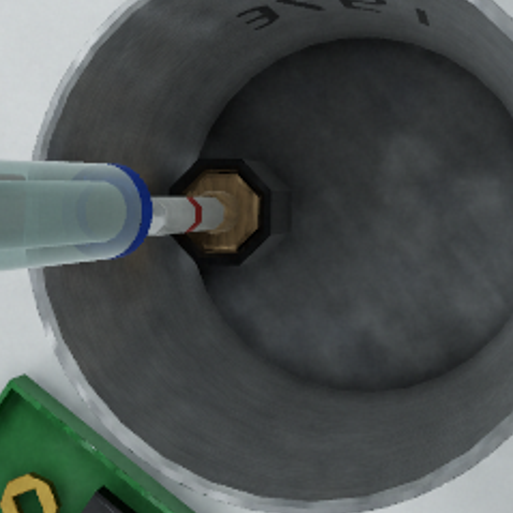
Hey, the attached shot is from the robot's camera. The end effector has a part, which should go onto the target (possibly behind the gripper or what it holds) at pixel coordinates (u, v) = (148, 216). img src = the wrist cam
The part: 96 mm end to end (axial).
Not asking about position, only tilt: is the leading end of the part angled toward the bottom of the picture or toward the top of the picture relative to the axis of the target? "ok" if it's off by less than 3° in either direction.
ok
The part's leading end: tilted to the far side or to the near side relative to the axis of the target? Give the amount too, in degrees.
Near side, 11°
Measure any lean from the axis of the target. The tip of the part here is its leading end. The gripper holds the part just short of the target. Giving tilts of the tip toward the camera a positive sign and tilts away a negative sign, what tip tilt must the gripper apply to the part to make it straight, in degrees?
-11°
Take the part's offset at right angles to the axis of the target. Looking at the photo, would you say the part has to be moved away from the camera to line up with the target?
No
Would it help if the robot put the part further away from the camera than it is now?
No
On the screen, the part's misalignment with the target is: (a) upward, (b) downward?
(a) upward
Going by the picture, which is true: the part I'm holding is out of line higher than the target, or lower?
higher
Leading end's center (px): (112,210)
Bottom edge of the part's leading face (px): (114,258)
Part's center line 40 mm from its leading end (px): (25,214)
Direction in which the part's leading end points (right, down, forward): [0.41, 0.02, 0.91]
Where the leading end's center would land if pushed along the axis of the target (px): (129,210)
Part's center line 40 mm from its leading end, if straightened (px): (52,212)
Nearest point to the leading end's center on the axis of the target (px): (131,217)
